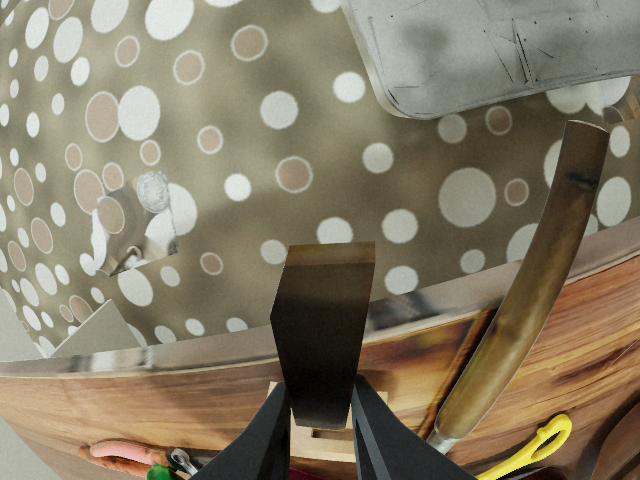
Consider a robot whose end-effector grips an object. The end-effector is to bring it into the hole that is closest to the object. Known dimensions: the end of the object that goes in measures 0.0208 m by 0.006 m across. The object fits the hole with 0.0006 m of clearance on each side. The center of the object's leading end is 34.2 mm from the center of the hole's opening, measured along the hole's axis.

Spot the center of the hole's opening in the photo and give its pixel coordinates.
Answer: (332, 433)
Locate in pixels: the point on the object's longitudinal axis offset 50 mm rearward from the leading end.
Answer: (320, 370)
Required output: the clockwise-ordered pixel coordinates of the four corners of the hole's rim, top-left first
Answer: (312, 425), (354, 428), (352, 441), (310, 437)
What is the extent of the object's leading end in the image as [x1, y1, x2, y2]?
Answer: [296, 413, 345, 430]
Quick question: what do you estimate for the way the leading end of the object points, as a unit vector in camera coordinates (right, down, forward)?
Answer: [0.01, 0.77, 0.64]
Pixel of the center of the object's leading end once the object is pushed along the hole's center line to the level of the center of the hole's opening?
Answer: (322, 442)
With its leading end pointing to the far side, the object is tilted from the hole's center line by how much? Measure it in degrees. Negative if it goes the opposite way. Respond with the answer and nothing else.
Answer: 0
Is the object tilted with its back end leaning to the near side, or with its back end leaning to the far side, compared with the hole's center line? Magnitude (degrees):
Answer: 0 degrees
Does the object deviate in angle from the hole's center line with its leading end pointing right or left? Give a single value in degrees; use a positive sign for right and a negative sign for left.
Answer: -1
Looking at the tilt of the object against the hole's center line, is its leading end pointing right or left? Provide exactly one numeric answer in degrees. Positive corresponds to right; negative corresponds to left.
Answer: -1
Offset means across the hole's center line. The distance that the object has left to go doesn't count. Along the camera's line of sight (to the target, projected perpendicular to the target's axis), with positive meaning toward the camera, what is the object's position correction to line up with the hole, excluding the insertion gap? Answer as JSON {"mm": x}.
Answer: {"mm": -5}
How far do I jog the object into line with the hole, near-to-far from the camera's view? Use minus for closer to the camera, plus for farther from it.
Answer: +5 mm
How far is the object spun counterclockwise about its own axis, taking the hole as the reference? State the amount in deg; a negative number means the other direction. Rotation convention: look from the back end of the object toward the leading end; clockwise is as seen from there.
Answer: +1
